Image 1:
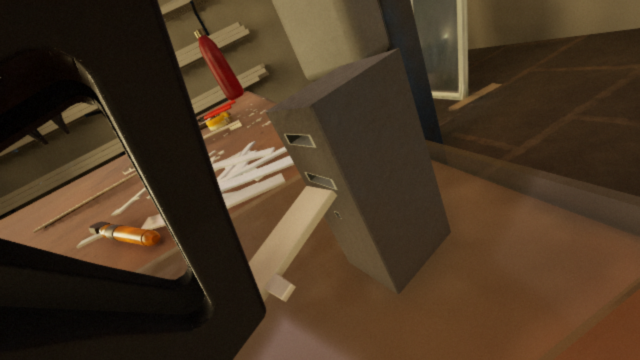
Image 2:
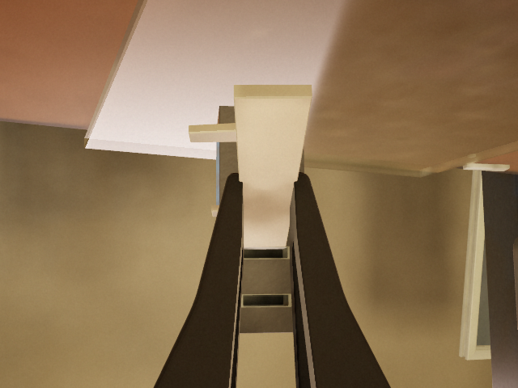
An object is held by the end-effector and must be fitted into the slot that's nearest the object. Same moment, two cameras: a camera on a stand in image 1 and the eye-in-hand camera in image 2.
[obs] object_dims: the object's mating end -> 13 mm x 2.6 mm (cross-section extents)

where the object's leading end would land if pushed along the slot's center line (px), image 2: [264, 243]
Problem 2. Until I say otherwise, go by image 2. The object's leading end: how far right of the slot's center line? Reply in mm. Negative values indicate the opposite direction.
-0.3
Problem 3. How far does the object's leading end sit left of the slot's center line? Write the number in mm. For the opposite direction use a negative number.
0.3
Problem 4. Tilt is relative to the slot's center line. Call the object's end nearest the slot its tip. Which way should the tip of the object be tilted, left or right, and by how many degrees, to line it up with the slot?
Left, 6 degrees
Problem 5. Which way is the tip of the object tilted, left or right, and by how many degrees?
Right, 6 degrees
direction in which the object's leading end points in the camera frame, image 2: [0.00, 0.38, 0.93]
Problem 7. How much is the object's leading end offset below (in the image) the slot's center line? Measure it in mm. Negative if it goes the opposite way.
-2.8
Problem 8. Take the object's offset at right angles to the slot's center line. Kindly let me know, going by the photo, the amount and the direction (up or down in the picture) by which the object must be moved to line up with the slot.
Down, 2.8 mm
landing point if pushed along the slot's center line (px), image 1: [324, 187]
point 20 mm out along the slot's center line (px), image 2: [273, 248]
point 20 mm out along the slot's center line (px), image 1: [267, 221]
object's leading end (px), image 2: [264, 243]
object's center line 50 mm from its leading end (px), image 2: [266, 176]
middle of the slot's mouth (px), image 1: [319, 180]
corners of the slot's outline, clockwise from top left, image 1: [306, 172], [330, 179], [335, 188], [310, 180]
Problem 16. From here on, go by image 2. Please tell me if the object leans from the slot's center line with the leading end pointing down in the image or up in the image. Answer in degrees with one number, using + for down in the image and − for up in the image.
13
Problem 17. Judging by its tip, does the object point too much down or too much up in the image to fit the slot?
down
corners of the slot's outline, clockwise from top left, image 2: [242, 247], [287, 247], [287, 258], [242, 258]
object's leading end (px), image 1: [321, 189]
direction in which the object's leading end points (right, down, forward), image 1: [0.55, -0.76, 0.34]
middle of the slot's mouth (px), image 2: [265, 252]
